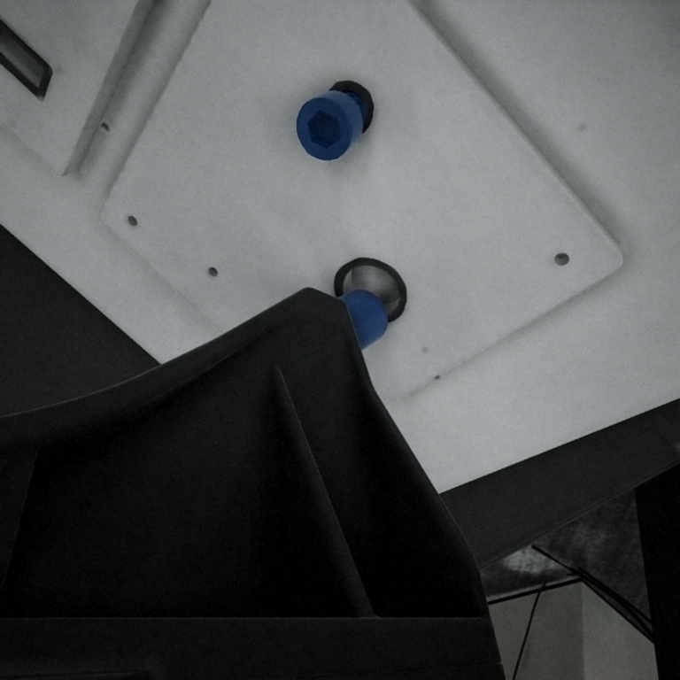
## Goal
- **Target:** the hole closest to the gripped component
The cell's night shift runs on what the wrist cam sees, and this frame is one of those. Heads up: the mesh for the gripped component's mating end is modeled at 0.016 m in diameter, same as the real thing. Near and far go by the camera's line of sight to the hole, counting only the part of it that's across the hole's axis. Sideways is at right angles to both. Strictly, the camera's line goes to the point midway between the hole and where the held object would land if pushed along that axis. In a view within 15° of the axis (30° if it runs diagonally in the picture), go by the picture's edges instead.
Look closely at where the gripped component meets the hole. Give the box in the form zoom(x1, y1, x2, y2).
zoom(300, 230, 450, 380)
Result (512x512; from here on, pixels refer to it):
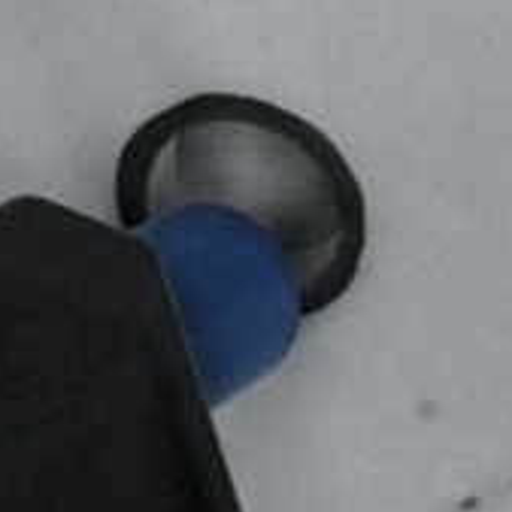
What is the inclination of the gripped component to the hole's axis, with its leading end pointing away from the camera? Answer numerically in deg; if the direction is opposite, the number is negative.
6
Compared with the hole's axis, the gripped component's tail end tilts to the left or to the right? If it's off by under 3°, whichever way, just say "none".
Left
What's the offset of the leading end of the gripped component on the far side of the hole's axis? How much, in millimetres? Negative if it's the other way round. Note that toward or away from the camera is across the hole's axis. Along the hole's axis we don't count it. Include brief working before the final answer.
Leading end at (218, 293), hole at (240, 212)
Gap along the axis ≈ 5.2 mm
Pushed straight in, it lands at (236, 262)
Its miss has a component of 44.5 px further from the camera
Scale that way ≈ 9.67 px/mm
Offset = 44.5 / 9.67 = 4.6 mm
Answer: 4.6
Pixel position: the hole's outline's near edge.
(284, 136)
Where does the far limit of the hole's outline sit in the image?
(199, 283)
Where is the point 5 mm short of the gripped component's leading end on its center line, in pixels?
(188, 310)
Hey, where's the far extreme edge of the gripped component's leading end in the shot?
(175, 360)
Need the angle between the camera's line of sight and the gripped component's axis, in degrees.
34°
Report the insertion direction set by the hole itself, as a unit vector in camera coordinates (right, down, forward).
[0.33, -0.55, 0.76]
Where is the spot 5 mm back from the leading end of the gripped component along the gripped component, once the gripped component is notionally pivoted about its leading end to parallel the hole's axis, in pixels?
(200, 325)
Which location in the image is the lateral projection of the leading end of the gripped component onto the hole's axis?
(221, 243)
